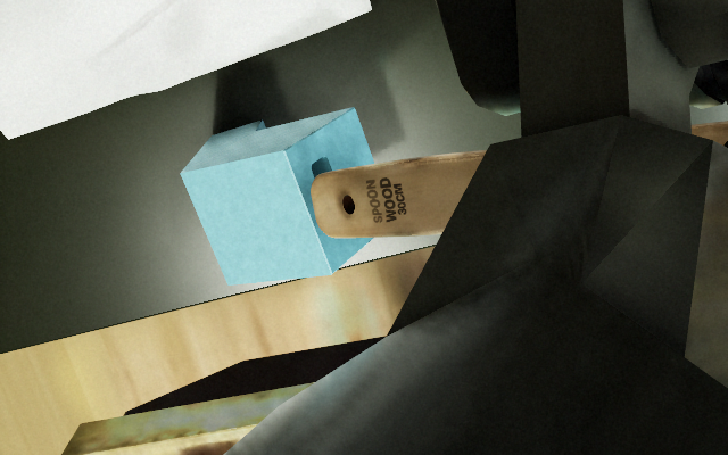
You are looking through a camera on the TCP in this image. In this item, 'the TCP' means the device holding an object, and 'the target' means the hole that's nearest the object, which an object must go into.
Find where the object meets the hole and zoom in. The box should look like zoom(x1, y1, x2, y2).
zoom(260, 60, 580, 380)
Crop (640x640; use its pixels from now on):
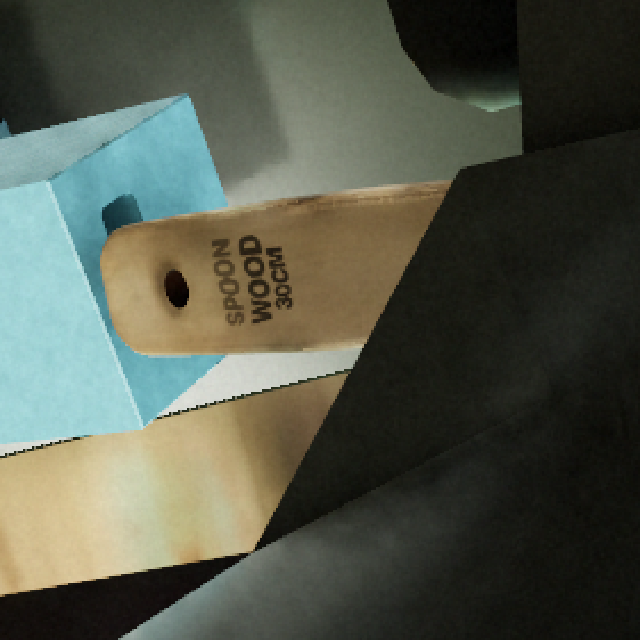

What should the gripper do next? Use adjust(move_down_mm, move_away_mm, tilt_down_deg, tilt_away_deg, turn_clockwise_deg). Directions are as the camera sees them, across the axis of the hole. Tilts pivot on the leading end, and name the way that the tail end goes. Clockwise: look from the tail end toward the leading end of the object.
adjust(-3.5, 9.3, -2, 17, -14)

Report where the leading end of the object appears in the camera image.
(119,291)

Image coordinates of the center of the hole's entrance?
(140,266)

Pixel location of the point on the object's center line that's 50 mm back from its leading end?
(312,271)

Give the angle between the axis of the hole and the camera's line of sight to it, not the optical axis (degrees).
52 deg

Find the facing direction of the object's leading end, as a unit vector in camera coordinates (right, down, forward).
[-0.59, 0.03, 0.81]

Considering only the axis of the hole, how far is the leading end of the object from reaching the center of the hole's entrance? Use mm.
2 mm

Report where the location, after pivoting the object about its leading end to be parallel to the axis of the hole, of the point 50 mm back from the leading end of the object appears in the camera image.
(378,248)

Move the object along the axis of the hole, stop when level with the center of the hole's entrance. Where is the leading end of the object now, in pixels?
(109,292)
